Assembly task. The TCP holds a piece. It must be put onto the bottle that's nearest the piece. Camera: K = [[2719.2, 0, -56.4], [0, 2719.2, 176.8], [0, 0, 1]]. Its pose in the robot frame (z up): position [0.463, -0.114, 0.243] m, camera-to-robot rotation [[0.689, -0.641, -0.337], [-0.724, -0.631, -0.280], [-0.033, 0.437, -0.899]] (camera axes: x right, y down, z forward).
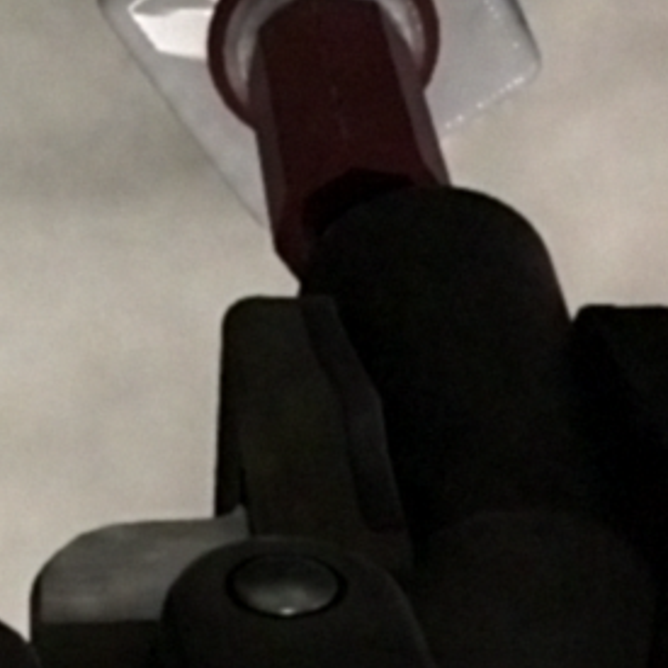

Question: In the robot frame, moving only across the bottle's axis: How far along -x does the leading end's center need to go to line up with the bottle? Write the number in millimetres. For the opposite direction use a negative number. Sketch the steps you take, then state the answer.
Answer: Move right ≈ -2.7 mm, along [0.87, -0.50, 0.00]
Move to the far side ≈ -1.8 mm, along [-0.50, -0.87, 0.00]
x: -2.7 × 0.87 + -1.8 × -0.5 = -1.4 mm
Answer: +1.4
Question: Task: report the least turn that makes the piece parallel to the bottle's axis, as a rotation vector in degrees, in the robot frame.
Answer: [-3, 2, 0]
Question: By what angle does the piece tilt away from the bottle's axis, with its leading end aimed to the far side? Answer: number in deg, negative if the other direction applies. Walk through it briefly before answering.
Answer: If it were straight, the piece would be seen about 29° from end-on
It's seen about 33° from end-on
Its back end leans 33 - 29 = 4° to the far side, so its leading end points to the near side
Answer: -4
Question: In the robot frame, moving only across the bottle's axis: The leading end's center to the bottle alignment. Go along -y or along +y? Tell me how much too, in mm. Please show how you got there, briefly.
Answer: Move right ≈ -2.7 mm, along [0.87, -0.50, 0.00]
Move to the far side ≈ -1.8 mm, along [-0.50, -0.87, 0.00]
y: -2.7 × -0.5 + -1.8 × -0.87 = 2.9 mm
Answer: +y, 2.9 mm
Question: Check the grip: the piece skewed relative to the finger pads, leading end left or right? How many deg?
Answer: 0 degrees
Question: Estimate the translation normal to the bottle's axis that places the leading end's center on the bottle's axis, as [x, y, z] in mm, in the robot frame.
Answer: [-1.5, 3.0, 0.0]
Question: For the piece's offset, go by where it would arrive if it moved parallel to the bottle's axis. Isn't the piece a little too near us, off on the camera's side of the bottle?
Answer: No
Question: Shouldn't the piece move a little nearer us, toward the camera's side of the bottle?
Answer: Yes
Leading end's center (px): (425, 293)
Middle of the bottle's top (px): (366, 230)
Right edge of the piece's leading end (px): (552, 263)
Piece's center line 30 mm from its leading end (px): (497, 578)
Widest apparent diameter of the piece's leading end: 259 px
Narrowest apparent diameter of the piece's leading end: 214 px
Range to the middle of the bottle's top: 18.7 cm
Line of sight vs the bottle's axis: 28 degrees
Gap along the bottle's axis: 7.2 mm
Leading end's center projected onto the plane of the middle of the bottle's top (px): (412, 243)
